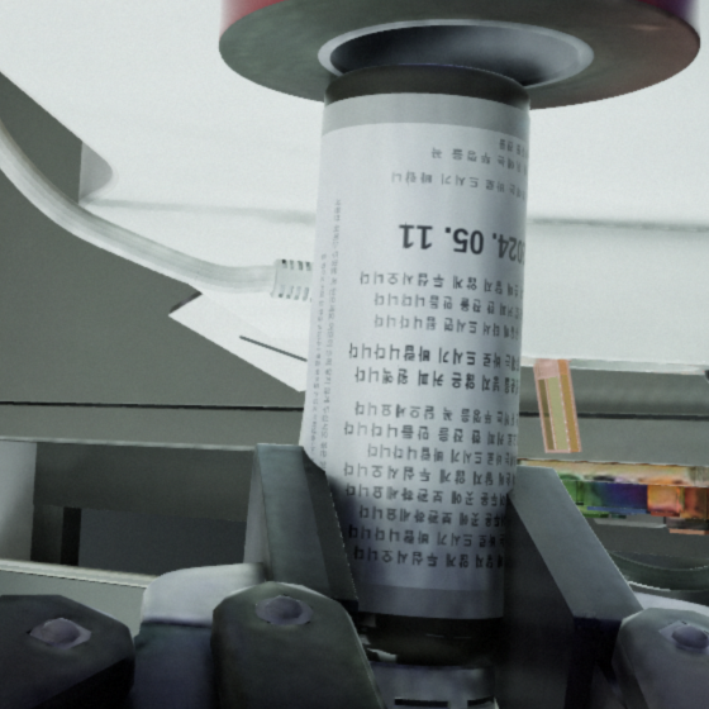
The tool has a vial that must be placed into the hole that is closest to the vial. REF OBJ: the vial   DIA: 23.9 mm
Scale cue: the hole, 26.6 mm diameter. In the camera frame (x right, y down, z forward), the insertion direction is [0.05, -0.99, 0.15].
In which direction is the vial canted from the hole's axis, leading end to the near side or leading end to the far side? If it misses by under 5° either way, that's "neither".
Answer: neither
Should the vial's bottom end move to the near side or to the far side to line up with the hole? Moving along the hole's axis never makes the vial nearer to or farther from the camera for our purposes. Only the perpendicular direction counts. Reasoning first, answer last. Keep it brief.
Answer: Leading end at (426, 85), hole at (453, 60)
Gap along the axis ≈ 0.5 mm
Pushed straight in, it lands at (427, 81)
Its miss has a component of 21.1 px to the far side
Scale that way ≈ 2.31 px/mm
Offset = 21.1 / 2.31 = 9.1 mm
Final answer: near side
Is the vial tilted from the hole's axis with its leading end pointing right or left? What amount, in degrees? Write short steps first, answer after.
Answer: Leading end at (426, 85)
50 mm back along its center line: (404, 520)
If it were straight, that would be at (415, 521)
The difference has a component of 10.2 px left
At about 9.05 px/mm, that's 10.2 / 9.05 = 1.1 mm
Its rear end leans asin(1.1 / 50) = 1° that way, so its leading end points right
Final answer: right, 1°
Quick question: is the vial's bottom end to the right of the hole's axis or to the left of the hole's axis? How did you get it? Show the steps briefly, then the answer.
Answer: Leading end at (426, 85), hole at (453, 60)
Gap along the axis ≈ 0.5 mm
Pushed straight in, it lands at (427, 81)
Its miss has a component of 26.0 px left
Scale that way ≈ 8.93 px/mm
Offset = 26.0 / 8.93 = 2.9 mm
Final answer: left
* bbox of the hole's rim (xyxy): [331, 24, 579, 90]
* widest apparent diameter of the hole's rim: 248 px
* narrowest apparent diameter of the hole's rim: 66 px
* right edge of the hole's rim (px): (579, 61)
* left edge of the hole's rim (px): (331, 59)
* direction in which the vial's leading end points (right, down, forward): [0.07, -0.99, 0.13]
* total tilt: 1°
